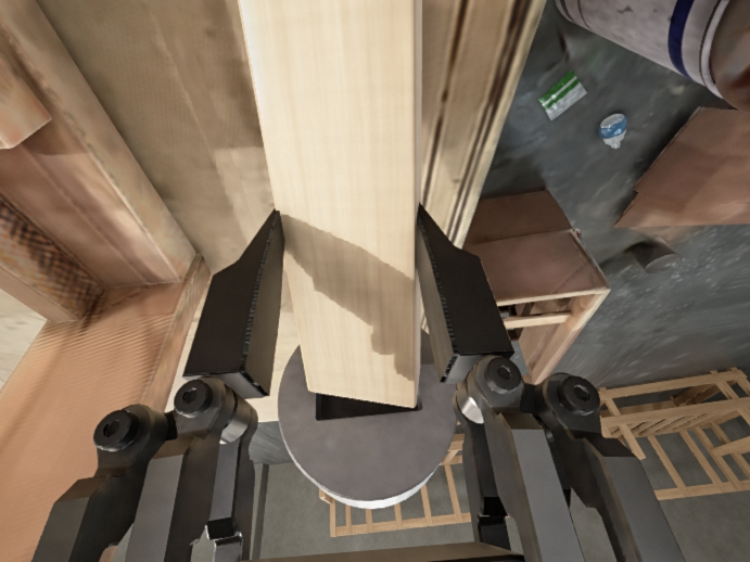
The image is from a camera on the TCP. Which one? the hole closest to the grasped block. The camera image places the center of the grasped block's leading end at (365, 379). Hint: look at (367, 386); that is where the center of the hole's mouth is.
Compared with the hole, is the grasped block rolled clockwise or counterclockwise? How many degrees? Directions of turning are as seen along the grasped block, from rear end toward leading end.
clockwise, 17 degrees
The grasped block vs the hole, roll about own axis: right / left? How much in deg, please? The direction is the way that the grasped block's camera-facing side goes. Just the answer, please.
left, 17 degrees
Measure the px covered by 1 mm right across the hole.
2.1
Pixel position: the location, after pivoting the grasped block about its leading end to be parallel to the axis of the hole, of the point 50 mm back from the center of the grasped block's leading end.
(359, 323)
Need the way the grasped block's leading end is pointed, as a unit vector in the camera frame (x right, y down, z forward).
[0.06, 0.92, 0.39]
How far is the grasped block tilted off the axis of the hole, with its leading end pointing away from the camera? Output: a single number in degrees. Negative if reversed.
-24
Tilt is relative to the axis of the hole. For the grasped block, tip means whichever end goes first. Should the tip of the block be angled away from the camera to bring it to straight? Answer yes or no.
yes
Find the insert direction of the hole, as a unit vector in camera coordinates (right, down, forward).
[0.05, 0.68, 0.73]
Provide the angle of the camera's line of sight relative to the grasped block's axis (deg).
45 degrees
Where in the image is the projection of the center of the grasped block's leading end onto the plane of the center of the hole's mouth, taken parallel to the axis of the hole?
(366, 387)
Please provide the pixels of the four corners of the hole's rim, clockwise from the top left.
(316, 366), (413, 356), (423, 410), (315, 421)
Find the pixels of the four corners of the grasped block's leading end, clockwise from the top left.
(326, 355), (420, 367), (415, 409), (307, 392)
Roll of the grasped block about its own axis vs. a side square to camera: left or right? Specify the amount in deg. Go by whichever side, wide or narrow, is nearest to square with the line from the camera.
left, 17 degrees
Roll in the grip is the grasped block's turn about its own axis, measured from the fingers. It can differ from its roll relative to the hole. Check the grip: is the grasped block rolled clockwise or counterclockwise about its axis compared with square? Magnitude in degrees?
clockwise, 16 degrees
